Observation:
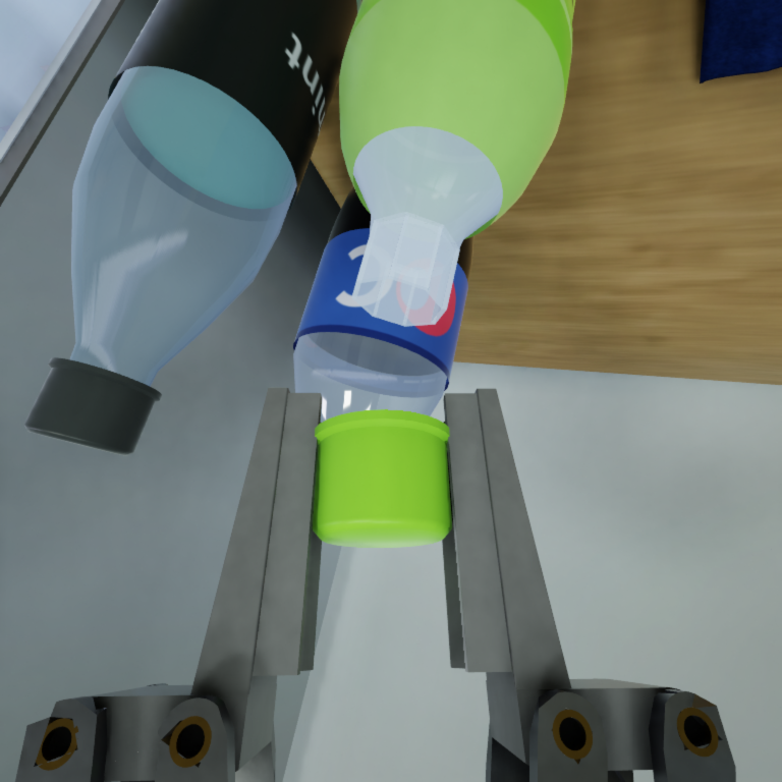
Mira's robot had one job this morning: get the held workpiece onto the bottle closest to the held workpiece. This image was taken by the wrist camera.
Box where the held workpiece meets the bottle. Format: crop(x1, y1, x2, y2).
crop(230, 190, 630, 590)
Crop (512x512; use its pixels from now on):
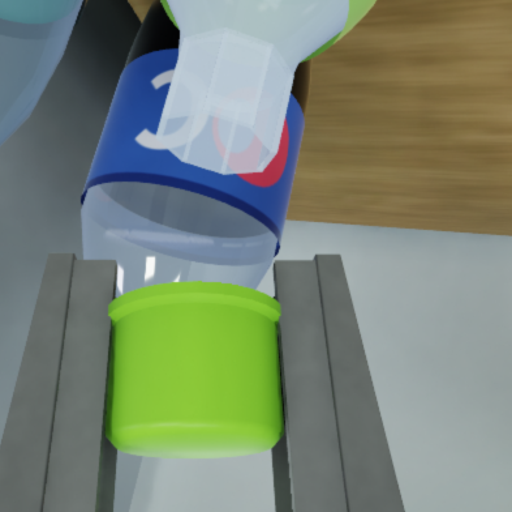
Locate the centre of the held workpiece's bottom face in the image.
(194, 318)
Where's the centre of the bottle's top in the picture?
(214, 145)
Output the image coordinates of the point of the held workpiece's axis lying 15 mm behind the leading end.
(194, 399)
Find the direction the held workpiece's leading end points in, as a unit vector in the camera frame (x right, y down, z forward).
[-0.01, -0.89, 0.46]
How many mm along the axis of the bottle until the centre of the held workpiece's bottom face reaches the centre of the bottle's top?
38.2 mm
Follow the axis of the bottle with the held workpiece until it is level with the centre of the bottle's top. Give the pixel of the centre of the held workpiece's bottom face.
(237, 139)
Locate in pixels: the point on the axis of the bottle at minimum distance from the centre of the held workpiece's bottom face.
(170, 317)
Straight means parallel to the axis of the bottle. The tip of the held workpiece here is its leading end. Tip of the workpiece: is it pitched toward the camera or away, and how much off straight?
Away, 11.2°
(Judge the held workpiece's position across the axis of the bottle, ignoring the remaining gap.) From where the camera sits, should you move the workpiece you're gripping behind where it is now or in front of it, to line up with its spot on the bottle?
Behind
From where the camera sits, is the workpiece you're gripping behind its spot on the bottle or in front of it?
In front
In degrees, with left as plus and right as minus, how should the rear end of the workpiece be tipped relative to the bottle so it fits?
+12.7°
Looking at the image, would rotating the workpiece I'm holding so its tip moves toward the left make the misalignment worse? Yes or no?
Yes
